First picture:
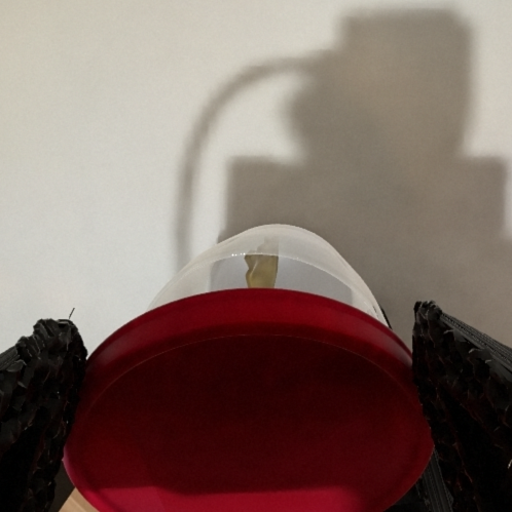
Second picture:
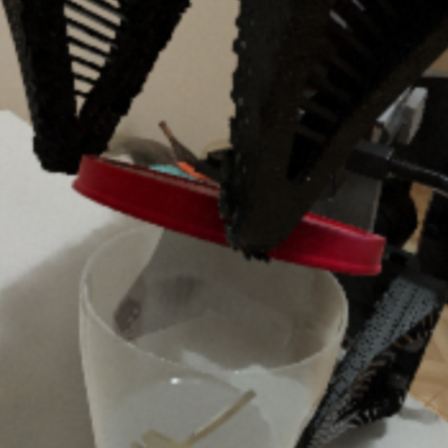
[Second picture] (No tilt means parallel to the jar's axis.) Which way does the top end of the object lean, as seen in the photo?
Right
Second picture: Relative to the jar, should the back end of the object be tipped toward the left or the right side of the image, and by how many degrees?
Toward the left side, 6.7 degrees
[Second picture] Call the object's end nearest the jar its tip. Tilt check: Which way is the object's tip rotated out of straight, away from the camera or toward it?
The tip is rotated 20.3° toward the camera.
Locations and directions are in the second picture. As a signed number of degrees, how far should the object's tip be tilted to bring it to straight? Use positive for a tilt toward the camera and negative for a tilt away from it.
-20.3°
